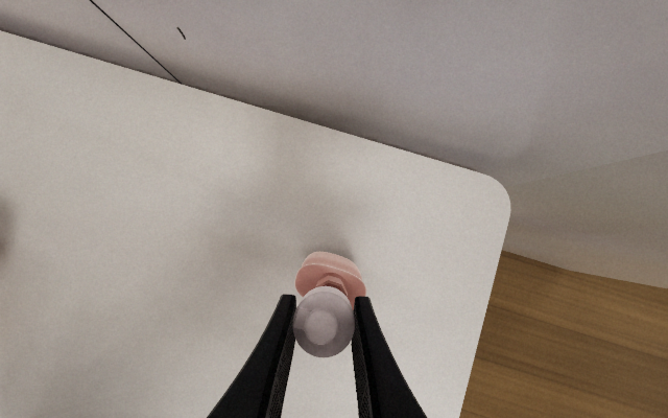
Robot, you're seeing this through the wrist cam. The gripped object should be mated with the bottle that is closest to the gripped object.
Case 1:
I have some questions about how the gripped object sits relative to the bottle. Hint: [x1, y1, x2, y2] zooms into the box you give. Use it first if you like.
[280, 260, 390, 370]
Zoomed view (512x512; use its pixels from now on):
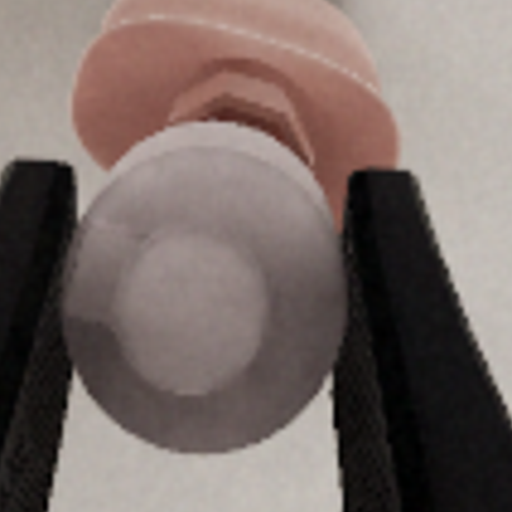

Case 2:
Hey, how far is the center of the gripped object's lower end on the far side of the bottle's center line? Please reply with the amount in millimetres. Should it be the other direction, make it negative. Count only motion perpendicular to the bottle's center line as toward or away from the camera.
0.3

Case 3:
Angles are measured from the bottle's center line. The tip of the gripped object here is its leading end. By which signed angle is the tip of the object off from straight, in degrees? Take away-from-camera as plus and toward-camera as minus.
+4°

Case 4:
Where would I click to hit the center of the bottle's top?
[232, 178]

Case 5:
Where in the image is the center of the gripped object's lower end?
[210, 251]

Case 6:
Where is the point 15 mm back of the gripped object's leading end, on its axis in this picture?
[202, 303]

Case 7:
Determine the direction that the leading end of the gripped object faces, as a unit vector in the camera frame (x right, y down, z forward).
[0.01, 0.14, 0.99]

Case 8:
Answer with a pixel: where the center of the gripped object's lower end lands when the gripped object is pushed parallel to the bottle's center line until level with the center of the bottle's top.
[218, 179]

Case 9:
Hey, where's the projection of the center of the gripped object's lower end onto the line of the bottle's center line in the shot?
[227, 250]
